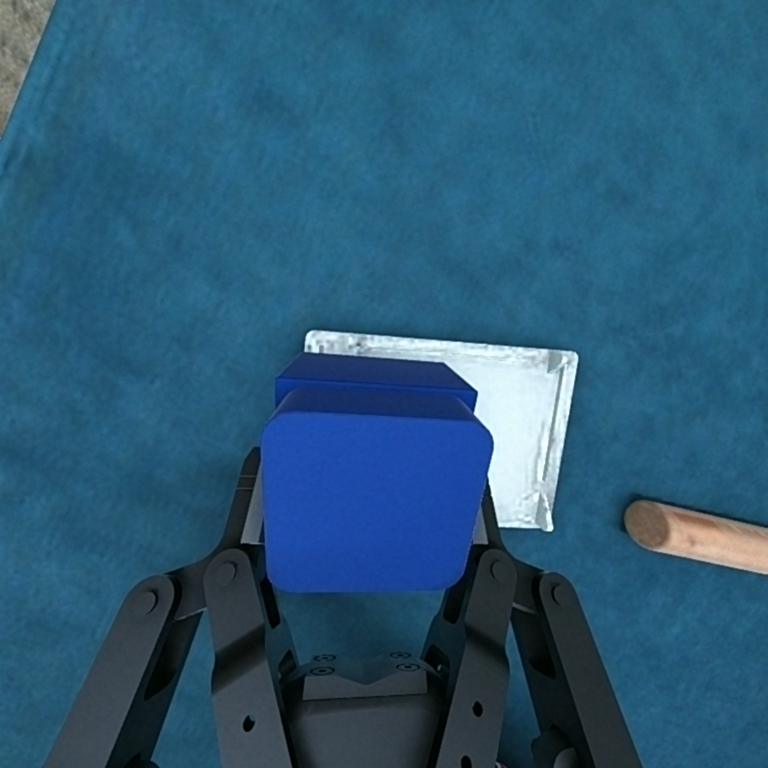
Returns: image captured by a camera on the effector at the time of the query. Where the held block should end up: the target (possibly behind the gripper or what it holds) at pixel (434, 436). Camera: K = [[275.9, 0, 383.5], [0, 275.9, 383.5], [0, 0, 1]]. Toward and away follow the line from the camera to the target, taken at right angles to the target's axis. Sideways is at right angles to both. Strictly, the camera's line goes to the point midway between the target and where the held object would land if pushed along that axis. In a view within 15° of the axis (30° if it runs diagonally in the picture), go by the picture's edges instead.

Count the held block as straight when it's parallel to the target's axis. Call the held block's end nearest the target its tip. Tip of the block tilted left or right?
Right
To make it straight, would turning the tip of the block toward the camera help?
No
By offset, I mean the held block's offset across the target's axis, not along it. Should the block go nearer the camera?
No
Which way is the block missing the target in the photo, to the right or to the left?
It's missing it to the left.
